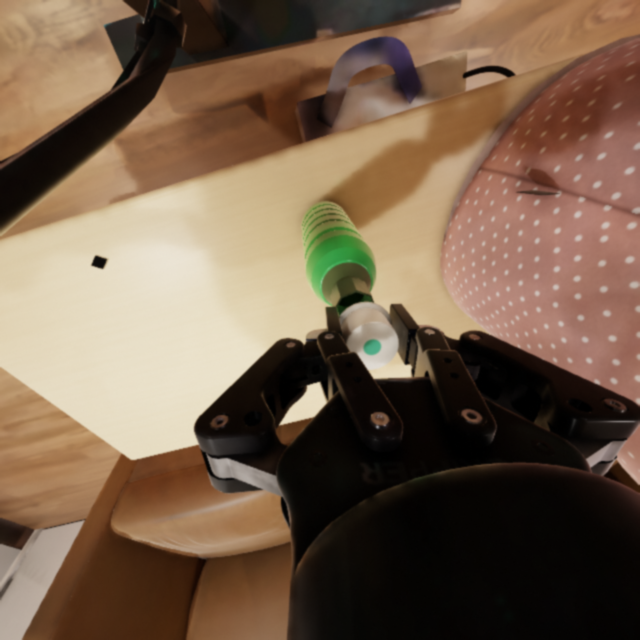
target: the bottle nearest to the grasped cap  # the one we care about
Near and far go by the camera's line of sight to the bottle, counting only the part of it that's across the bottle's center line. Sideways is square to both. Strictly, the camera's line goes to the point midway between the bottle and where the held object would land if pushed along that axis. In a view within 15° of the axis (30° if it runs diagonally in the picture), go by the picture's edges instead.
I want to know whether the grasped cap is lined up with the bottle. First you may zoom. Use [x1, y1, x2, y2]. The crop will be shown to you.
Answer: [300, 250, 420, 370]
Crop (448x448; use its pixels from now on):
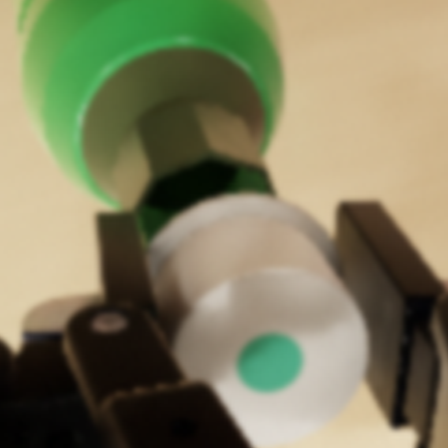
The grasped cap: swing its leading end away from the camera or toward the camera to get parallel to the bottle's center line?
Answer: toward
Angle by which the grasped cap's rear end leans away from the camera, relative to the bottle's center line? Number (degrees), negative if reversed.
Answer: -11
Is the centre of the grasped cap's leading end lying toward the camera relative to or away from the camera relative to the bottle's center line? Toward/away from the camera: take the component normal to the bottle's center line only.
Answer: away
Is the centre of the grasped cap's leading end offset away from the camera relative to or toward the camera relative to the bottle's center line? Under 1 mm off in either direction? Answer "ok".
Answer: away
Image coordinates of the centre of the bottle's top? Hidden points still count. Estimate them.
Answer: [204, 222]
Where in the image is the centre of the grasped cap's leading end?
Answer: [236, 293]
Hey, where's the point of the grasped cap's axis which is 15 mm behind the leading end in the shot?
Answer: [257, 335]
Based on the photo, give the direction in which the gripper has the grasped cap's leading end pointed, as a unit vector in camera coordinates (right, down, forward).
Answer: [-0.07, -0.41, 0.91]
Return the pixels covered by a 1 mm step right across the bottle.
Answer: 5.5
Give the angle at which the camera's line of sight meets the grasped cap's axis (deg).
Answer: 29
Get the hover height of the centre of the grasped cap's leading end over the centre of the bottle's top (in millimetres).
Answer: 19.2
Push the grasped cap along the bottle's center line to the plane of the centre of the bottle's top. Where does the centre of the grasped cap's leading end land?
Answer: [212, 230]
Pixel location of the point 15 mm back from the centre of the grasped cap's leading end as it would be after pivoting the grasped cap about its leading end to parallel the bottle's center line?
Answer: [258, 350]
